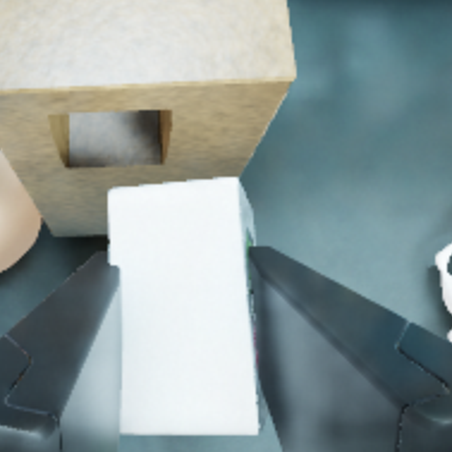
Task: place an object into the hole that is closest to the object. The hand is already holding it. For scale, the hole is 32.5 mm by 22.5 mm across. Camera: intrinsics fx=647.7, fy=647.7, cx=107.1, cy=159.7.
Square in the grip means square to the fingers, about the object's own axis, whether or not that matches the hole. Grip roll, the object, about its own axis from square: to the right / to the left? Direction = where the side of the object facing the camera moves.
Left

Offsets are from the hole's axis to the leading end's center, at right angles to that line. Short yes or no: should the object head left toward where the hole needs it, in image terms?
Yes

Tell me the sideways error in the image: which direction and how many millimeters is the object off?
Right, 13 mm

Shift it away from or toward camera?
Away

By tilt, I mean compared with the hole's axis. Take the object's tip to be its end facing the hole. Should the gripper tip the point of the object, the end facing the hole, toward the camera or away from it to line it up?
Away from it

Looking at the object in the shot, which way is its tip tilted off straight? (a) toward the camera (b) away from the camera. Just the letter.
a

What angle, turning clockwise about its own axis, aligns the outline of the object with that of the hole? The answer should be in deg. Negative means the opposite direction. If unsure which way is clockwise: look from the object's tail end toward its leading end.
14.3

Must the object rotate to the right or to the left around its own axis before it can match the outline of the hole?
Right

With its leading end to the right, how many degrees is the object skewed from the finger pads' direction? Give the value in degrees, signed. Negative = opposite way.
-0.1

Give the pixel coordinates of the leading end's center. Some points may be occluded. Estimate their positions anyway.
(187,199)

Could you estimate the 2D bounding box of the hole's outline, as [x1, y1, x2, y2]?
[44, 108, 174, 168]

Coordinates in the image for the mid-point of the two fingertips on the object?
(172,280)

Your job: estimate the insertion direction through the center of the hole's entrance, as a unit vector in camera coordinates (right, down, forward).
[-0.03, -0.95, 0.31]

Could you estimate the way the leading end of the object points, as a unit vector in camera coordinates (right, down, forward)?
[-0.03, -0.97, 0.26]

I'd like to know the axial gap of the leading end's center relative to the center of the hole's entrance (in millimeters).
15

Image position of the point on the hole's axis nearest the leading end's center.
(115,215)

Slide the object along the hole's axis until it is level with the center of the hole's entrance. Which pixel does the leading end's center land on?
(181,119)

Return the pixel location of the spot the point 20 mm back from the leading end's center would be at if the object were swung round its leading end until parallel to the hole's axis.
(195,317)
